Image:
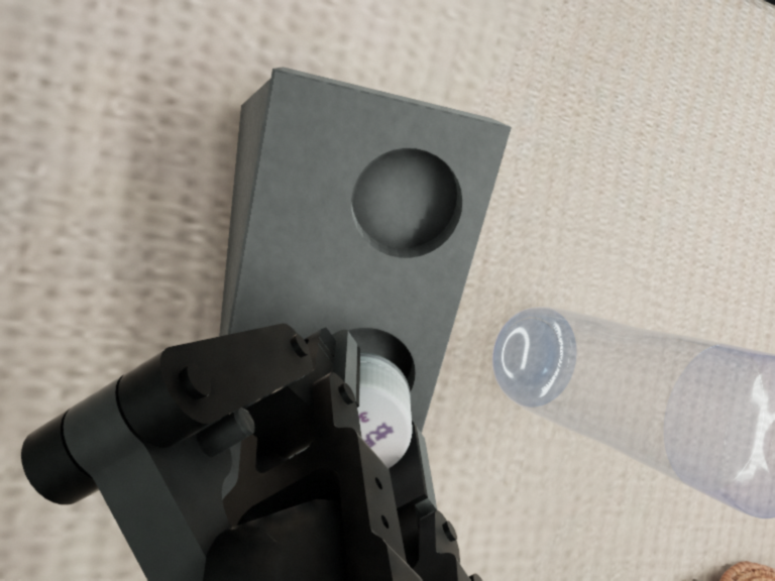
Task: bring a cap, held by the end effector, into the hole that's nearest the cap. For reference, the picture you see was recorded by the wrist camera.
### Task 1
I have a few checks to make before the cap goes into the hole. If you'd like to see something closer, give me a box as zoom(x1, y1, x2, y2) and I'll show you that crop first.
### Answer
zoom(220, 230, 460, 470)
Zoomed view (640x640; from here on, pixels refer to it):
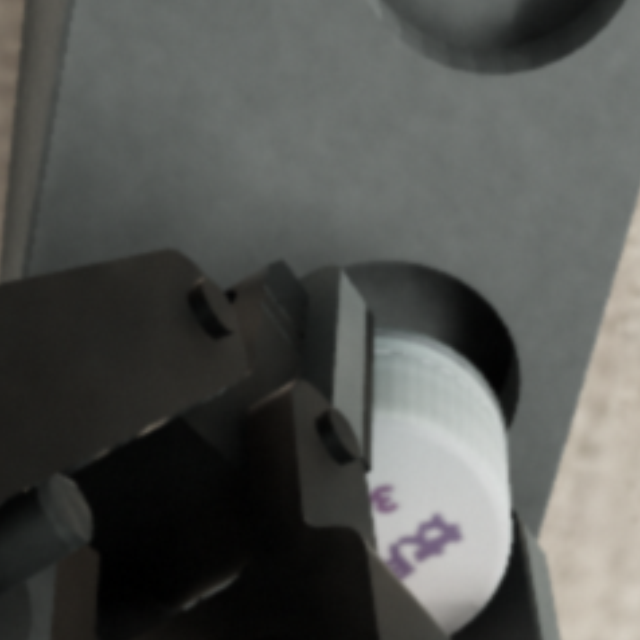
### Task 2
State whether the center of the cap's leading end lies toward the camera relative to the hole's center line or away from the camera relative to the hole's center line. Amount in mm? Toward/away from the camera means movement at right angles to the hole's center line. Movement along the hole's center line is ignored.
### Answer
toward, 3 mm
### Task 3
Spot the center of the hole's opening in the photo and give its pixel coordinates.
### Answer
(385, 385)
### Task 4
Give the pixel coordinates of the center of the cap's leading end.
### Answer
(370, 448)
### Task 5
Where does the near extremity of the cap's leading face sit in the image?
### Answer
(367, 324)
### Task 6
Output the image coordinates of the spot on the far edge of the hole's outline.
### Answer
(388, 504)
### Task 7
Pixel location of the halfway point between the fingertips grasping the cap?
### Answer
(365, 476)
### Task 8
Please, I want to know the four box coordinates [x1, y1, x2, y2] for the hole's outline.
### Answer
[248, 260, 520, 504]
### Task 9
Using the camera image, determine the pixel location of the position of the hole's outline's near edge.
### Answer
(381, 260)
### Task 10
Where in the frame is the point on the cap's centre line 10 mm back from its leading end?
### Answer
(370, 494)
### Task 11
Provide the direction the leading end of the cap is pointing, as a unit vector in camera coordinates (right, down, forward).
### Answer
[-0.04, -0.35, 0.94]
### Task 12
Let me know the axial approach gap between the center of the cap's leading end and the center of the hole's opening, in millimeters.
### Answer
22 mm
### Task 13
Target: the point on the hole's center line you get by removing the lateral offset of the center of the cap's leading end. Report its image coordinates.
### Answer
(388, 473)
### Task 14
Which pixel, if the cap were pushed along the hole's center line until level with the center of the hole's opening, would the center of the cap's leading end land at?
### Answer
(369, 362)
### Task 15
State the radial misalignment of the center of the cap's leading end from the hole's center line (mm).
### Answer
4 mm
